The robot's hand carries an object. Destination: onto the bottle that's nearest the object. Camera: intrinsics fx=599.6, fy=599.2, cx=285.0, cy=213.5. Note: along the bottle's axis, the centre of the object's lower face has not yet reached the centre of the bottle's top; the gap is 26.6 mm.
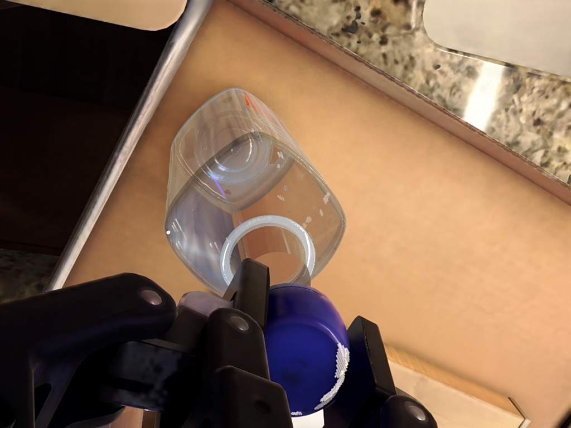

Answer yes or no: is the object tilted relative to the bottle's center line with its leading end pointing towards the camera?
no
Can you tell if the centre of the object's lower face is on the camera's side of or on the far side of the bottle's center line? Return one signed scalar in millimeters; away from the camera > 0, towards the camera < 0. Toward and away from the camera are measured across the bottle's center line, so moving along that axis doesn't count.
0.5
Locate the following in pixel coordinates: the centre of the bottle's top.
(275, 285)
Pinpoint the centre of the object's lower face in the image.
(289, 331)
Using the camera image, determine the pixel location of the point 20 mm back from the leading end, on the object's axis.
(293, 366)
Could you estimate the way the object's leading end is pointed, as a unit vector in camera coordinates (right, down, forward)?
[-0.04, -0.24, 0.97]
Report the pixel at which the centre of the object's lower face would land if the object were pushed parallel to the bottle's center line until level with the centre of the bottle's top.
(275, 286)
